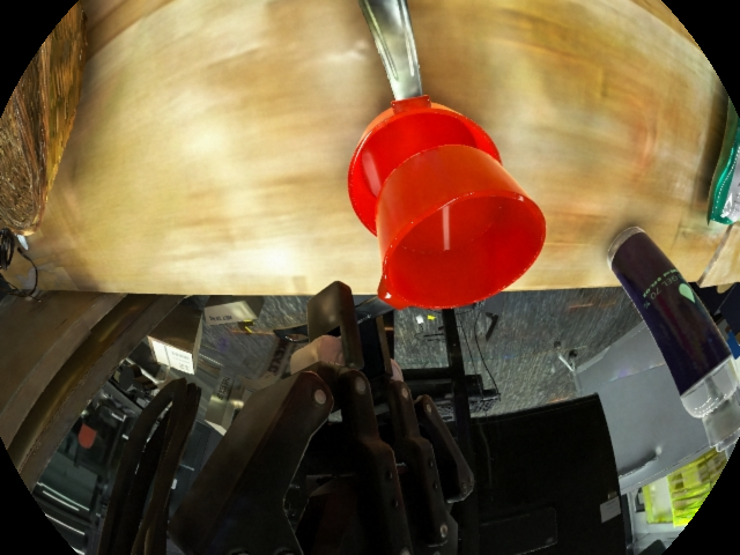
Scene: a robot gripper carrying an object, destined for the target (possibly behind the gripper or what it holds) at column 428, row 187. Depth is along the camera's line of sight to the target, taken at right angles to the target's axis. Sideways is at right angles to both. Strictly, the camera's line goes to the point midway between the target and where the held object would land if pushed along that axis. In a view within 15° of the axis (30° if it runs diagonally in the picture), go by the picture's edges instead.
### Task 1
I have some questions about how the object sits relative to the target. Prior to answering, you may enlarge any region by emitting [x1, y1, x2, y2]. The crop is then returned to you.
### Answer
[270, 70, 550, 350]
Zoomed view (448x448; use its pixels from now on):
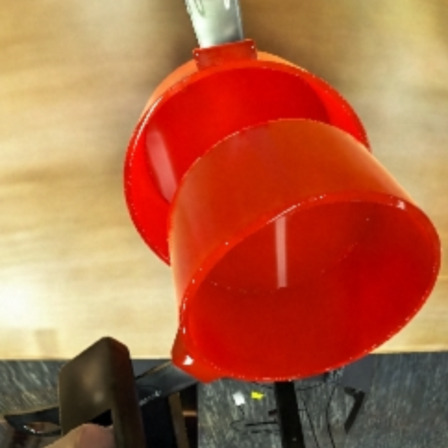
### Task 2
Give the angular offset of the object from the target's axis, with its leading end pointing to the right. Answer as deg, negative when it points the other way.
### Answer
-4
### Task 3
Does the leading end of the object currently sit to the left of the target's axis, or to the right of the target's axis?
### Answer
right
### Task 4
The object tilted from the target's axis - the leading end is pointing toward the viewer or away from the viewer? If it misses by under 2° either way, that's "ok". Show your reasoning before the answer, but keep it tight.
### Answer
Leading end at (277, 216)
30 mm back along its center line: (315, 300)
If it were straight, that would be at (300, 283)
The difference has a component of 23.5 px away from the viewer
At about 3.53 px/mm, that's 23.5 / 3.53 = 6.7 mm
Its back end leans asin(6.7 / 30) = 13° that way, so its leading end points toward the viewer
Final answer: toward
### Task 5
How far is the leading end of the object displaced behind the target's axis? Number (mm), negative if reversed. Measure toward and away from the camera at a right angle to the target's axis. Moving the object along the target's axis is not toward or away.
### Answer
5.0
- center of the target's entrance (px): (252, 187)
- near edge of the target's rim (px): (207, 74)
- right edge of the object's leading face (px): (376, 180)
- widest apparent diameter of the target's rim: 237 px
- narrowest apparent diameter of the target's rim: 215 px
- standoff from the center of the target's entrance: 11.0 mm
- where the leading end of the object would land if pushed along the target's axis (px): (270, 198)
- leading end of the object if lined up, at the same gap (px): (257, 205)
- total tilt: 14°
